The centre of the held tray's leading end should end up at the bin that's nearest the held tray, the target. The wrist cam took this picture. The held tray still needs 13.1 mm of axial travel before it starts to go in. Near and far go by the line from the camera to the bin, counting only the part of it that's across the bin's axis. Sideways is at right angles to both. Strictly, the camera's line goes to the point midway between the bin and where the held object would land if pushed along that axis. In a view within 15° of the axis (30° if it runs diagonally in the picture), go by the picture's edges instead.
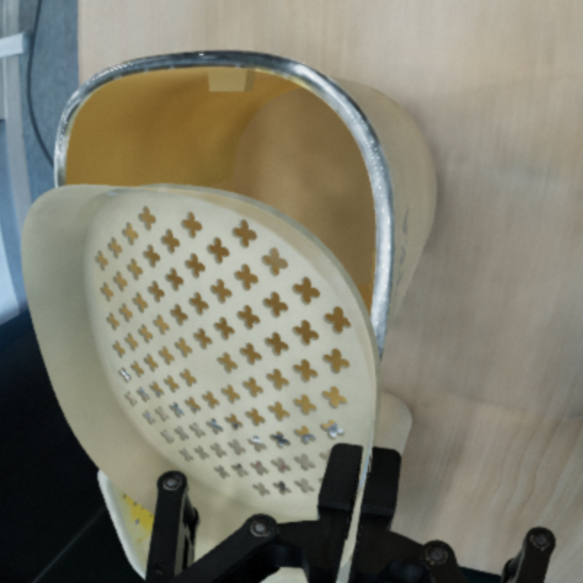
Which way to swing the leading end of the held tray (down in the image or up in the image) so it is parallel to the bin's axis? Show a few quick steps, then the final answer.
Leading end at (209,369)
20 mm back along its center line: (171,400)
If it were straight, that would be at (174,402)
The difference has a component of 3.0 px up in the image
At about 3.23 px/mm, that's 3.0 / 3.23 = 0.9 mm
Its tail end leans asin(0.9 / 20) = 3° that way, so its leading end points down in the image
So: Up

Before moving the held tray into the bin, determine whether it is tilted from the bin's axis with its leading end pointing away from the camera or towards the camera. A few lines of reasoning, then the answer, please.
If it were straight, the held tray would be seen about 50° from end-on
It's seen about 52° from end-on
Its tail end leans 52 - 50 = 2° away from the camera, so its leading end points towards the camera
So: Towards

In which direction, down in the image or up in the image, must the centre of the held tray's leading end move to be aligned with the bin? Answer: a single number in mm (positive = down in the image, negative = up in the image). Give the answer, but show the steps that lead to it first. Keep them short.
Leading end at (209,369), bin at (184,270)
Gap along the axis ≈ 13.1 mm
Pushed straight in, it lands at (229,349)
Its miss has a component of 91.2 px down in the image
Scale that way ≈ 2.84 px/mm
Offset = 91.2 / 2.84 = 32.1 mm
So: -32.1

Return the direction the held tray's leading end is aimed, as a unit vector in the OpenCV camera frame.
[0.43, -0.39, 0.81]

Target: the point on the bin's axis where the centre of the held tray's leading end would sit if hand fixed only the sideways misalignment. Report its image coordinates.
(160,285)
